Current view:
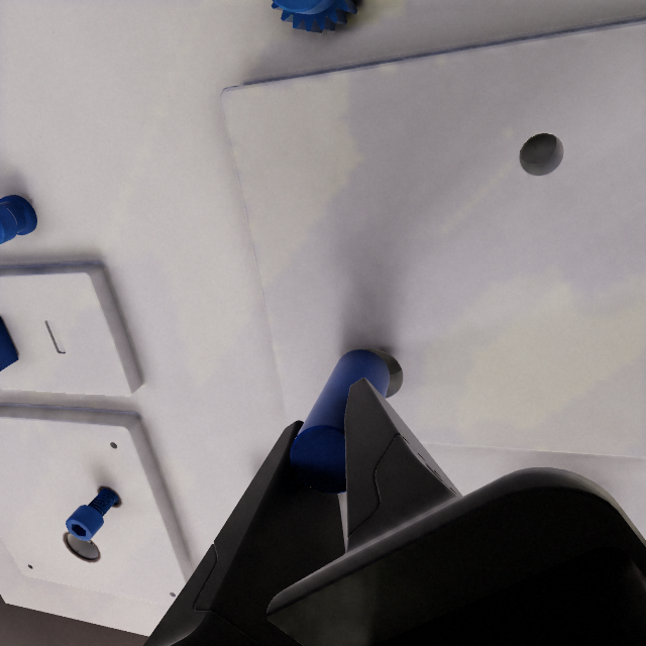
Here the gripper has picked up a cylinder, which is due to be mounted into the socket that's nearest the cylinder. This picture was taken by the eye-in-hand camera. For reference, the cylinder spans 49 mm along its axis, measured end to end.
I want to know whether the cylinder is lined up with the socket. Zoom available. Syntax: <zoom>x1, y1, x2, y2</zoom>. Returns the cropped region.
<zoom>230, 240, 530, 540</zoom>
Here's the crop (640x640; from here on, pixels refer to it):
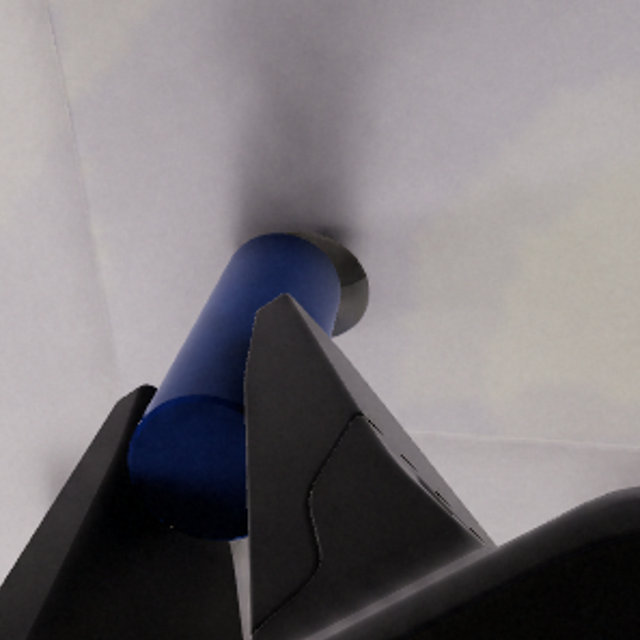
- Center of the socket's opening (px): (306, 287)
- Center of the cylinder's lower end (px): (282, 286)
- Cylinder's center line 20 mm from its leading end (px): (258, 345)
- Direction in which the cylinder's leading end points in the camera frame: [0.22, -0.26, 0.94]
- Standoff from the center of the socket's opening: 2 mm
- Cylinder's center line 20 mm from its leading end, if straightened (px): (246, 374)
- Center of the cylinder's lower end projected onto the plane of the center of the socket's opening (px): (286, 276)
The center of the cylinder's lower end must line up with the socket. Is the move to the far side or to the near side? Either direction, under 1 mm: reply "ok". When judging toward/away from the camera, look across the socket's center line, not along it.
ok
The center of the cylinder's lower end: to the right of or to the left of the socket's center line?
Left
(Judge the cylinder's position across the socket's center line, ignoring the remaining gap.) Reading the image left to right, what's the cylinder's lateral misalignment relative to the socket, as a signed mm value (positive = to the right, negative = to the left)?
-3 mm
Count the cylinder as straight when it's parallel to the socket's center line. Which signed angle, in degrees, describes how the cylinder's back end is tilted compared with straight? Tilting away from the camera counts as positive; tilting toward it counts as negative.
-13°
